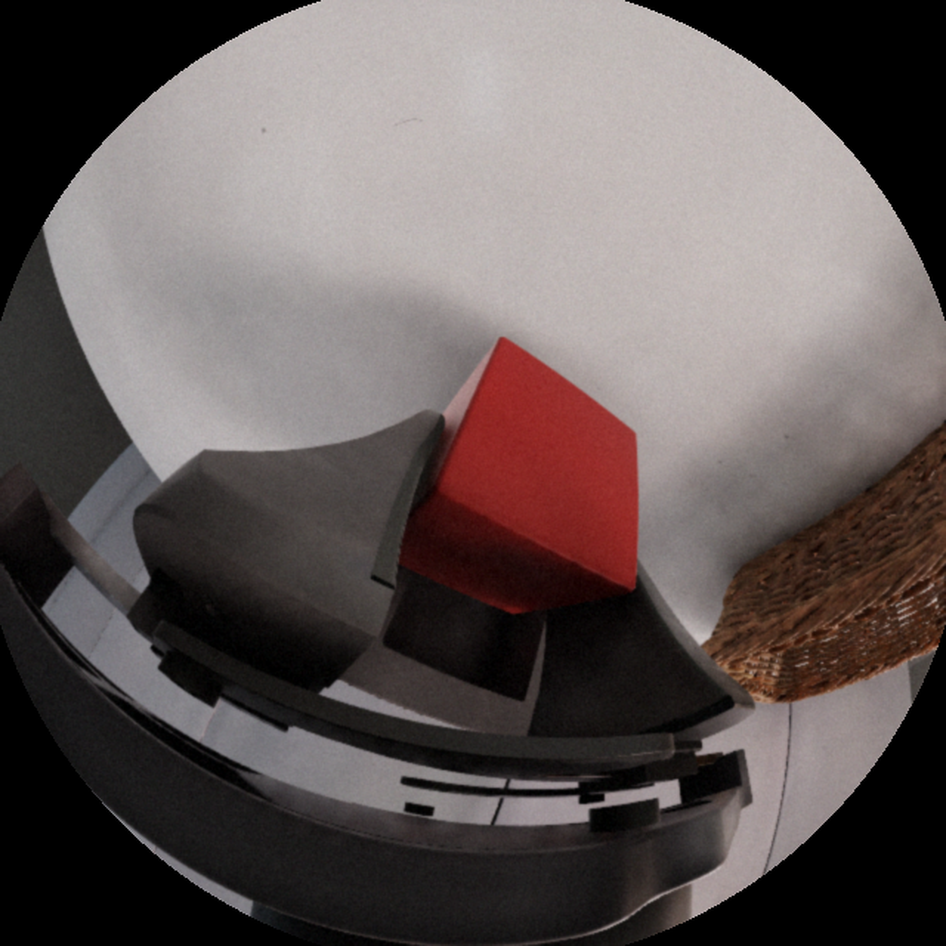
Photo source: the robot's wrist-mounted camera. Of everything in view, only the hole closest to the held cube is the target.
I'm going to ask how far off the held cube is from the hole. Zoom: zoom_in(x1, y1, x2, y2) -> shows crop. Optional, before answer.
zoom_in(150, 310, 710, 870)
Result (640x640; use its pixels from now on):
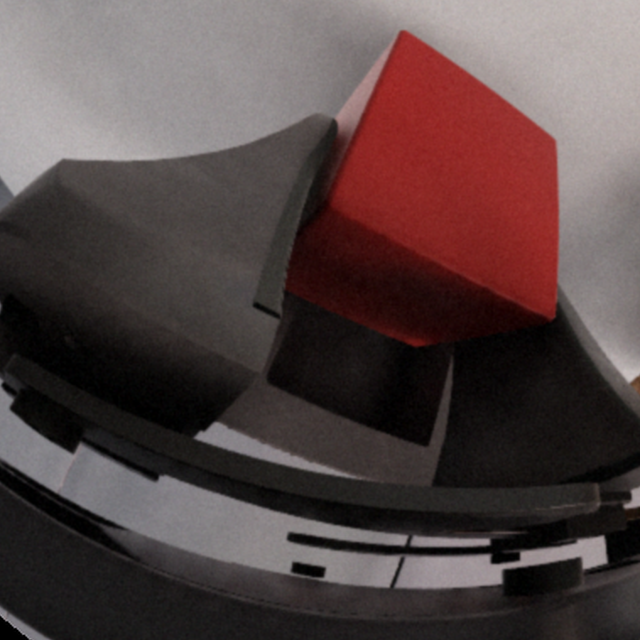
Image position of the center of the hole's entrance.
[381, 336]
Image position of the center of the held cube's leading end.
[366, 238]
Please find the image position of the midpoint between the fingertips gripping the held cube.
[403, 208]
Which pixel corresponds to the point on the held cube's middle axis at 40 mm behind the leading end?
[450, 178]
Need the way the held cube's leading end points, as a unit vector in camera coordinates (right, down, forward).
[-0.45, 0.42, 0.79]
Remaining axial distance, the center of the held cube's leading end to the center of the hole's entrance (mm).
5 mm
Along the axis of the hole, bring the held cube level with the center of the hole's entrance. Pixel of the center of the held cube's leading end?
[358, 245]
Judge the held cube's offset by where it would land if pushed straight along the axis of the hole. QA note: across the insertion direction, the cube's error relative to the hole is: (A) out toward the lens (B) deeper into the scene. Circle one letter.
B
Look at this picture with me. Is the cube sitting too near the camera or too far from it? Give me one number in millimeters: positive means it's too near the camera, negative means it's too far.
-9 mm
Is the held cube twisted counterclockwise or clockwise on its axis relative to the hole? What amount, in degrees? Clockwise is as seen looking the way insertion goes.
Counterclockwise, 4°
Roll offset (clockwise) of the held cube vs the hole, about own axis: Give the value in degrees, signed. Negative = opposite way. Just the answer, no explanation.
-4
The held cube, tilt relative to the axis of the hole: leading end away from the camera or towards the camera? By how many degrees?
Away, 4°
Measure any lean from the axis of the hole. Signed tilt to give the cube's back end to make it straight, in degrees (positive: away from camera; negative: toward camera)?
+4°
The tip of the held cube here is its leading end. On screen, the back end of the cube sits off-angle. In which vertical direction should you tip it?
Up
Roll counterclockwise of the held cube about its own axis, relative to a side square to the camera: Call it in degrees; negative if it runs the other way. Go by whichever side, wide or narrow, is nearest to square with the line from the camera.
+32
